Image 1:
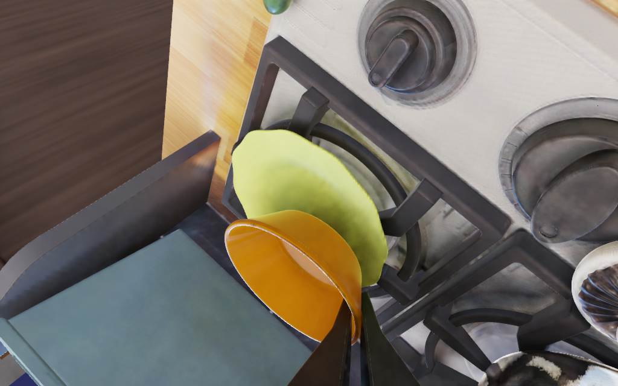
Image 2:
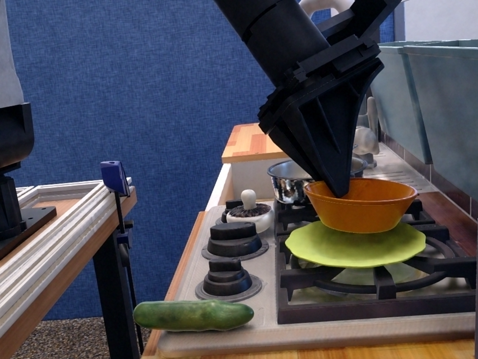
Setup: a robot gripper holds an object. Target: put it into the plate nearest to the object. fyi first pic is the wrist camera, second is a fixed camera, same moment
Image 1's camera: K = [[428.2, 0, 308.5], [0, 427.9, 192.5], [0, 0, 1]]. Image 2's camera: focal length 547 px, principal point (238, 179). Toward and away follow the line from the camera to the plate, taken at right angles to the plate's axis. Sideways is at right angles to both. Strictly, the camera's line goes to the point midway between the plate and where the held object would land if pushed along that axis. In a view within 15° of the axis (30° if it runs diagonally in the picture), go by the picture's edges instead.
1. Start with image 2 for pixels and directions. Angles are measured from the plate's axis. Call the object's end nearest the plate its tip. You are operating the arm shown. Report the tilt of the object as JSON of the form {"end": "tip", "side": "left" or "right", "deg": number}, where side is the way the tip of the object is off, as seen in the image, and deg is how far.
{"end": "tip", "side": "left", "deg": 5}

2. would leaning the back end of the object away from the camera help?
no

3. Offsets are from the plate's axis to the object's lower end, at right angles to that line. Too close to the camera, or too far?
Too far.

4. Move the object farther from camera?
No
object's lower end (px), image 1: (318, 249)
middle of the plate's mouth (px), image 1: (299, 217)
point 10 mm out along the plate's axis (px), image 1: (288, 228)
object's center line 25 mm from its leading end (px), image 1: (288, 285)
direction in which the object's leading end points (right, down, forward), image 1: [0.58, -0.61, 0.54]
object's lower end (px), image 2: (358, 223)
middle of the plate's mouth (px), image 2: (360, 240)
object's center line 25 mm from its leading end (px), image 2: (359, 190)
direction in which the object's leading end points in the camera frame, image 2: [0.00, 0.98, 0.19]
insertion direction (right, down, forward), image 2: [0.10, 0.97, 0.23]
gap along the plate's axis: 6.3 mm
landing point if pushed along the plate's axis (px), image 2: (358, 231)
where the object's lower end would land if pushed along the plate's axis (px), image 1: (324, 242)
